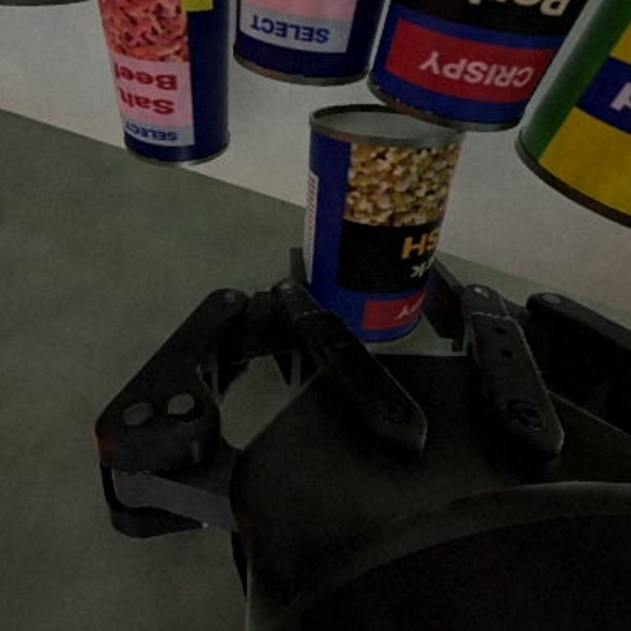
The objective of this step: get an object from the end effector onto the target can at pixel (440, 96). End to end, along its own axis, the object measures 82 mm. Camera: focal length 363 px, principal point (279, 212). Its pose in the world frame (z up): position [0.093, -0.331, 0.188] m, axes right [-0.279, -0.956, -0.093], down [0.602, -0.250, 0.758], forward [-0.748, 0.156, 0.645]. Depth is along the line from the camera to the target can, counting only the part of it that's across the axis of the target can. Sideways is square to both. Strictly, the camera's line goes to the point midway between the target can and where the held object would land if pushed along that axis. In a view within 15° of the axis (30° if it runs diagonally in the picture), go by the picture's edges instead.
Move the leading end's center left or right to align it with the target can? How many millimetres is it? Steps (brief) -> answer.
Leading end at (385, 118), target can at (440, 96)
Gap along the axis ≈ 6.5 mm
Pushed straight on, it lands at (390, 100)
Its miss has a component of 46.0 px left
Scale that way ≈ 3.0 px/mm
Offset = 46.0 / 3.0 = 15.3 mm
Answer: 15.3 mm right

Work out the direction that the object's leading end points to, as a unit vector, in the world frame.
[-0.20, 0.13, -0.97]

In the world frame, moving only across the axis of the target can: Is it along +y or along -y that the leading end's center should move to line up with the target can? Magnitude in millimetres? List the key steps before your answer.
Move right ≈ 15.3 mm, along [0.12, -0.99, 0.00]
Move farther from the camera ≈ 14.7 mm, along [-0.99, -0.12, 0.00]
y: 15.3 × -0.99 + 14.7 × -0.12 = -16.9 mm
Answer: 16.9 mm -y

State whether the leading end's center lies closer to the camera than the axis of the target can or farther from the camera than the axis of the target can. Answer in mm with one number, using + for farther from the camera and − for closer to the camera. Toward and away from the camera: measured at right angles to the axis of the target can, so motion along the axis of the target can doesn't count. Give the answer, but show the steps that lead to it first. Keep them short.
Leading end at (385, 118), target can at (440, 96)
Gap along the axis ≈ 6.5 mm
Pushed straight on, it lands at (390, 100)
Its miss has a component of 15.3 px closer to the camera
Scale that way ≈ 1.04 px/mm
Offset = 15.3 / 1.04 = 14.7 mm
Answer: -14.7

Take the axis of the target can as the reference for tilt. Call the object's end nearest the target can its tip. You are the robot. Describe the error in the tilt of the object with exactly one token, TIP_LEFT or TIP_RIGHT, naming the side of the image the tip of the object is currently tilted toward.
TIP_LEFT

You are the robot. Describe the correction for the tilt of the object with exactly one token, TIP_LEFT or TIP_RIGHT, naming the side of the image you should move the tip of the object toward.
TIP_RIGHT

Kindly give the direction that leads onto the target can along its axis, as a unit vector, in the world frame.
[0.00, 0.00, -1.00]

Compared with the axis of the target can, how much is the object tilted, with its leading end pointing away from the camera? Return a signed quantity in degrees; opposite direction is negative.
+11

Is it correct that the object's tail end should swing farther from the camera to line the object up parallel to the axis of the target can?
Yes
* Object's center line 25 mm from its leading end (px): (375, 184)
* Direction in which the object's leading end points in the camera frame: [0.02, -0.89, -0.45]
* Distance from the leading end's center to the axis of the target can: 21.3 mm
